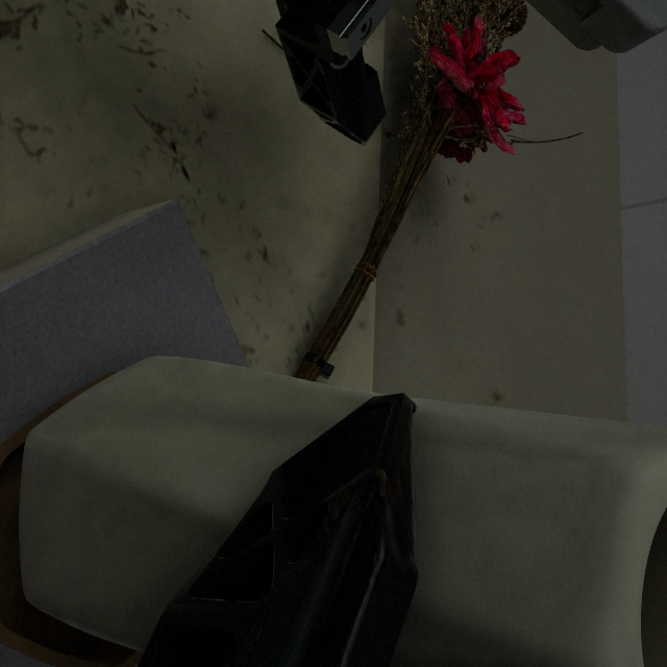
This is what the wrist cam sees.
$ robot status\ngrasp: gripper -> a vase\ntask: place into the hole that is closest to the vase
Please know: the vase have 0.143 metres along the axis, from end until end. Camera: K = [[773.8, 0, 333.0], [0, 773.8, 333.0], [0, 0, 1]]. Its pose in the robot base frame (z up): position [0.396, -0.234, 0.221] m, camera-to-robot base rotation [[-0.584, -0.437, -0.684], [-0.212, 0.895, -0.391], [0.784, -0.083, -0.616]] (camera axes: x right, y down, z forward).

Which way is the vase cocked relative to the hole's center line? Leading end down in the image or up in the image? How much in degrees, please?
3° up

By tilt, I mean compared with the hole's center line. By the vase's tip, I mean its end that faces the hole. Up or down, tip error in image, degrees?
Up 3°

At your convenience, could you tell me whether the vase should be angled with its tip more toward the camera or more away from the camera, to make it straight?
Toward

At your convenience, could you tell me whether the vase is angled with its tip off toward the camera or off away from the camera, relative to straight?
Away
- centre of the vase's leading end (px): (150, 500)
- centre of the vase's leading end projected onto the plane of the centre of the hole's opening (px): (105, 497)

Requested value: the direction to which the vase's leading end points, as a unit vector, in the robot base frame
[-0.16, -0.09, -0.98]

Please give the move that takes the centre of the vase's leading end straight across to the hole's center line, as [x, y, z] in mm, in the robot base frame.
[-6.1, 5.5, 0.0]
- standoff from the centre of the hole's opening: 19.3 mm
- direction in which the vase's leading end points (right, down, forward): [-0.66, 0.07, 0.75]
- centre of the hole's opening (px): (116, 522)

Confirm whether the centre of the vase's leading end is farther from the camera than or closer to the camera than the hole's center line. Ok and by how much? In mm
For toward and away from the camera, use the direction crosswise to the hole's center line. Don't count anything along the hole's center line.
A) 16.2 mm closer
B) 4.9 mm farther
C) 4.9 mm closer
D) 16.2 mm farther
C

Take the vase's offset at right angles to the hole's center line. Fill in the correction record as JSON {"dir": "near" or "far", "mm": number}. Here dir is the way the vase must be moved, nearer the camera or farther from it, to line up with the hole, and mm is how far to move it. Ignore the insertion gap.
{"dir": "far", "mm": 4.9}

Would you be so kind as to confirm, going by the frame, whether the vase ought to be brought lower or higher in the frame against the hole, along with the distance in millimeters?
Lower, 6.7 mm
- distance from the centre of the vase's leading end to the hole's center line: 8.2 mm
